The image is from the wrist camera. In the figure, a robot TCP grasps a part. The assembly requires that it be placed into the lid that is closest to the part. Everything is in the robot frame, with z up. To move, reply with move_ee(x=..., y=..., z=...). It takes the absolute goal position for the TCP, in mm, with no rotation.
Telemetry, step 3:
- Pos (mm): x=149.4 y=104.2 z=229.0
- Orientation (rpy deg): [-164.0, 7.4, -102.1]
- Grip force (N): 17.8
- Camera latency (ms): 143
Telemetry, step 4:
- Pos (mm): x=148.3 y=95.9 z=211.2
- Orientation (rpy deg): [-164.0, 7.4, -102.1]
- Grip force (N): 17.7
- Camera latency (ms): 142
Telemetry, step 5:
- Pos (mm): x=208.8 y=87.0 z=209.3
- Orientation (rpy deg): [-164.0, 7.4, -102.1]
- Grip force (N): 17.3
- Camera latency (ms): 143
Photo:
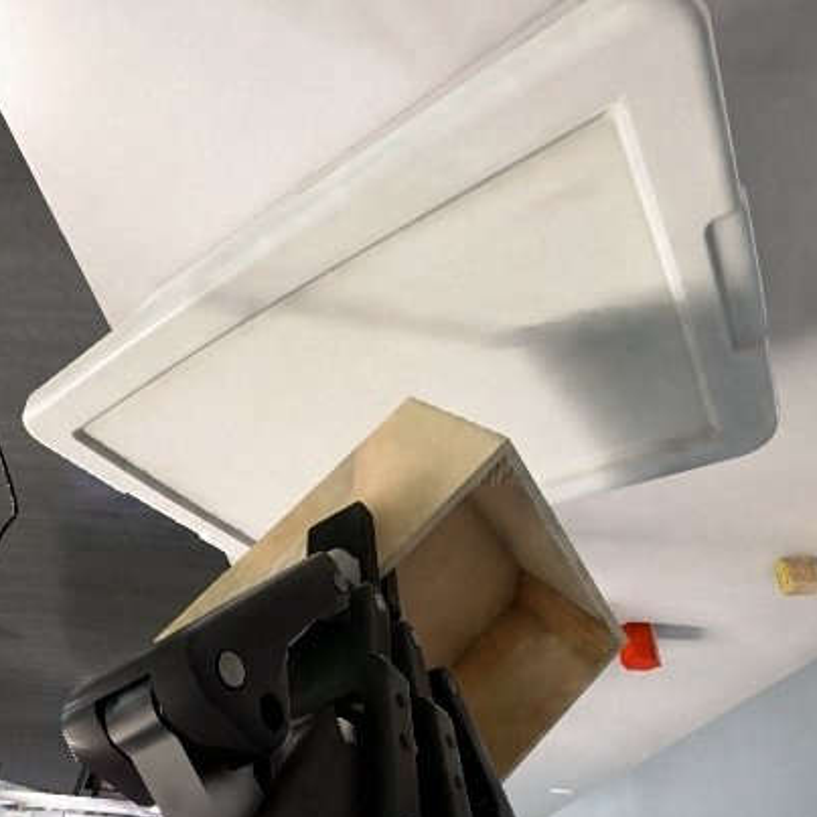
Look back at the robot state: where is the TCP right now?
x=208.8 y=87.0 z=209.3
